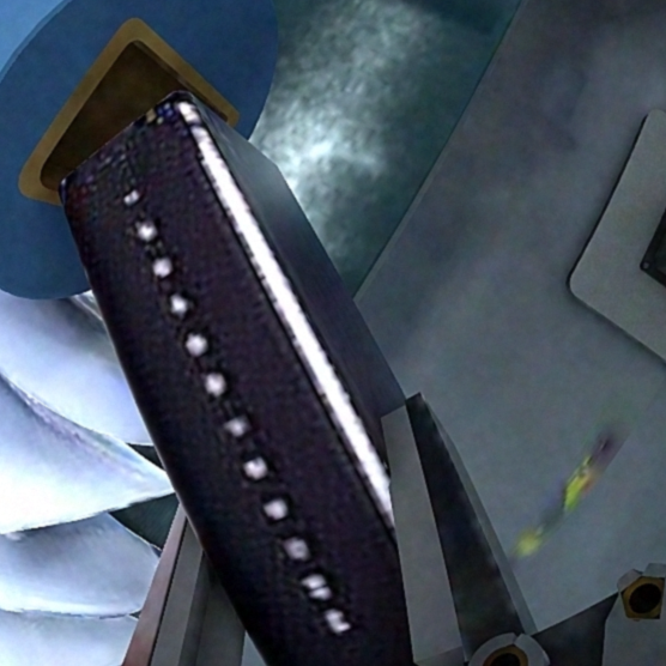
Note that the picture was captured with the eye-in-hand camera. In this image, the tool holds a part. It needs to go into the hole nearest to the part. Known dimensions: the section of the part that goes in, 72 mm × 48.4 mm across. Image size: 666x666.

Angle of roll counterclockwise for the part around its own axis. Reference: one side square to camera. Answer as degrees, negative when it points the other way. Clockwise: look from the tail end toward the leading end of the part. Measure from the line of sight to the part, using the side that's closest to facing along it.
20
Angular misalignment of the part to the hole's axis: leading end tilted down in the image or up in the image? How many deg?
Up, 22°
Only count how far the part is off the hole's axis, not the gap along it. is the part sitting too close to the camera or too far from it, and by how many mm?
too far from the camera, 2.9 mm
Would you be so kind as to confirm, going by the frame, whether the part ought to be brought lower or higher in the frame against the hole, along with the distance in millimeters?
Higher, 0.8 mm
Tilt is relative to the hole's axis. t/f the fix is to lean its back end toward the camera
false
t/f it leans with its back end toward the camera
true
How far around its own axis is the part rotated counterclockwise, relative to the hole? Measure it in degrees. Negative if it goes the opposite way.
1
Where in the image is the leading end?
(176, 173)
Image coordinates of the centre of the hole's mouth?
(146, 145)
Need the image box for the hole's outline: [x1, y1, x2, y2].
[31, 35, 230, 221]
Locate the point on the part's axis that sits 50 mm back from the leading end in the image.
(243, 312)
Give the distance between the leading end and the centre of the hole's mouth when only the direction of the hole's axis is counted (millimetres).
14.0 mm
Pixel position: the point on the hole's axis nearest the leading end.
(174, 168)
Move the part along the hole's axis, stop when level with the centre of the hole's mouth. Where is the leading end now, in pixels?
(148, 150)
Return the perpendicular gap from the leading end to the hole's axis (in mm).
3.0 mm
